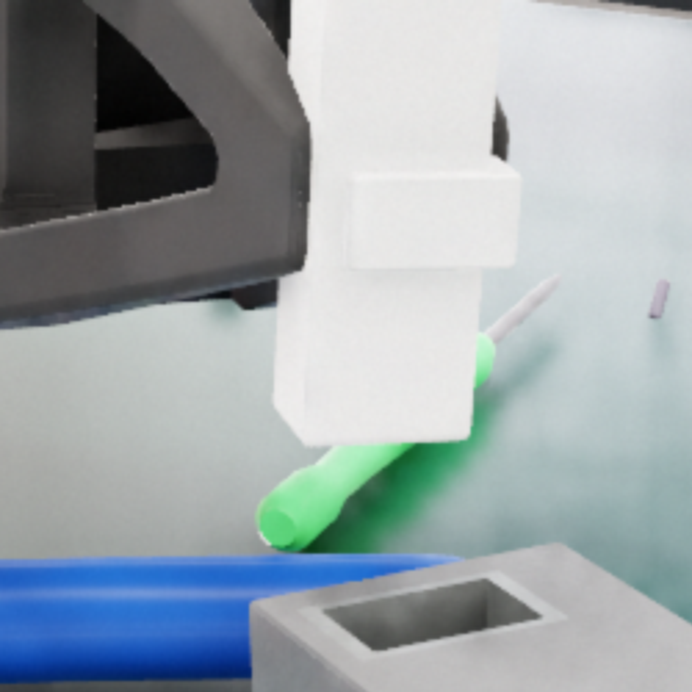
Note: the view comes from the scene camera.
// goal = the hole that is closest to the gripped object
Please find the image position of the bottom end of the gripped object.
x=370, y=427

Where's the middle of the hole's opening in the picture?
x=432, y=614

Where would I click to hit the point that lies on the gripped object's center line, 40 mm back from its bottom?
x=393, y=45

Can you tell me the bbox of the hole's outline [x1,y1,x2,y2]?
[319, 577, 545, 652]

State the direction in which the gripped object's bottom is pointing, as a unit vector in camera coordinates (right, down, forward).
[-0.08, 0.92, 0.40]

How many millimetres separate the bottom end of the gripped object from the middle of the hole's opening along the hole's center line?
18 mm

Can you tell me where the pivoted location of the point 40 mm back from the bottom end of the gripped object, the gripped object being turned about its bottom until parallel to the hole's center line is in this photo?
x=359, y=42

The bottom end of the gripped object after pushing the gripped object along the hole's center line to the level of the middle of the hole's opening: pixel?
x=375, y=590

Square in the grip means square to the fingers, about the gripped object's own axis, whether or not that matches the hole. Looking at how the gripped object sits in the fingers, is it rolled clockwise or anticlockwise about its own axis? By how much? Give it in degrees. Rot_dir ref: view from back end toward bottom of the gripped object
clockwise, 8 deg

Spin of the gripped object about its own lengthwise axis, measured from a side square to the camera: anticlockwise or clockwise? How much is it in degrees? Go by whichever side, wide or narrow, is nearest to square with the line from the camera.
anticlockwise, 18 deg

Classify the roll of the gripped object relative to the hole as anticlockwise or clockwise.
clockwise

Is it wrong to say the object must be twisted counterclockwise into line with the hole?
No

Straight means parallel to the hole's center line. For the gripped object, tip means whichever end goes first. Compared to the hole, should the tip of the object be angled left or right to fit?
Right.

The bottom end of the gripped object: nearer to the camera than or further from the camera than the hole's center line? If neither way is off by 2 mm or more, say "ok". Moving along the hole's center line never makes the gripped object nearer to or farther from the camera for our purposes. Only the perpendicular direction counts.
further
